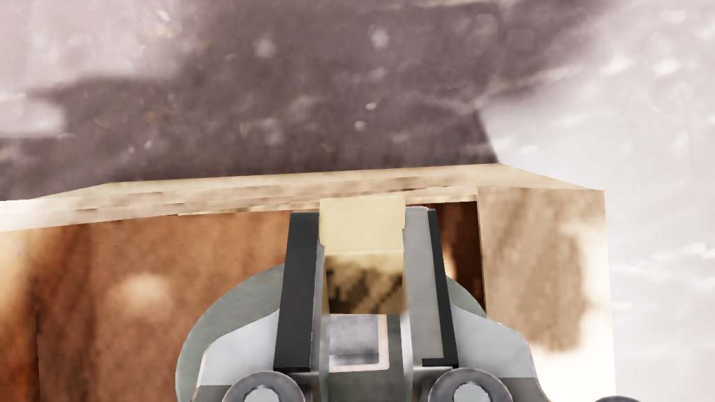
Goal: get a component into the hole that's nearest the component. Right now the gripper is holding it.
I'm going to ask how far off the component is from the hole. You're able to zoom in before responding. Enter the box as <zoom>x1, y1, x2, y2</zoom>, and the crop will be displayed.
<zoom>200, 110, 490, 400</zoom>
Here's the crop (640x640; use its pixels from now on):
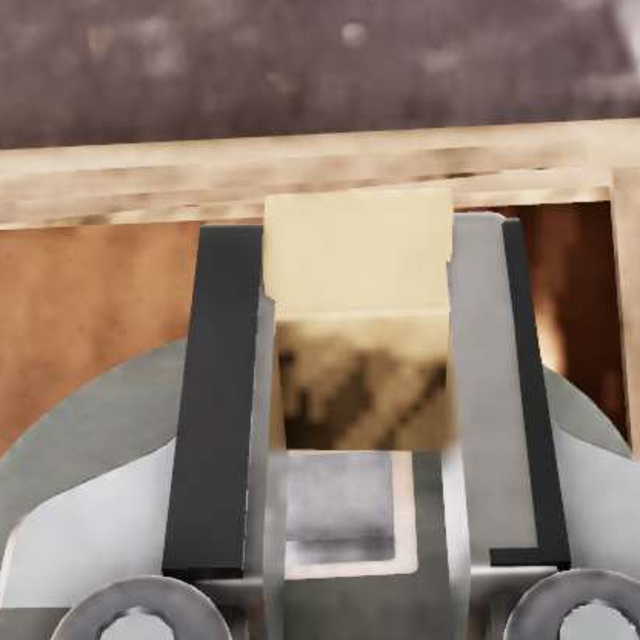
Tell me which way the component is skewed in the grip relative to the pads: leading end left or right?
left
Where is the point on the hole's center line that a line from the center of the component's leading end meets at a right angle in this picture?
[284, 395]
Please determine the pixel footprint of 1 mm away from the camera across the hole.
6.9
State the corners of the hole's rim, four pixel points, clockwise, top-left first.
[212, 460], [391, 450], [395, 560], [196, 571]
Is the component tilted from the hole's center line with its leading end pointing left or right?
left
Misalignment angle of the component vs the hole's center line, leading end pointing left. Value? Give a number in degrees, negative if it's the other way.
4
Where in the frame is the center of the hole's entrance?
[298, 507]
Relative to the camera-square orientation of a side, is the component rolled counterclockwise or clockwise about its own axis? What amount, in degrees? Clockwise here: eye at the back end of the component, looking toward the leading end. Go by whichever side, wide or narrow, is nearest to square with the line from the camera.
2° counterclockwise
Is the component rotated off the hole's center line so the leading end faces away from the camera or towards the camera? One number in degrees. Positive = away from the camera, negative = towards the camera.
16
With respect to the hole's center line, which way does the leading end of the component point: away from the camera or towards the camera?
away
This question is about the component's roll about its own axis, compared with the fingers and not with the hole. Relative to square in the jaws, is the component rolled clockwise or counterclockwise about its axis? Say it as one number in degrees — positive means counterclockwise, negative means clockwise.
-1
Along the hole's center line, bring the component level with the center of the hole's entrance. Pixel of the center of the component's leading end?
[374, 500]
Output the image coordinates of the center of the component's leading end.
[364, 388]
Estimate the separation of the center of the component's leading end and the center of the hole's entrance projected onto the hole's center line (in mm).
14
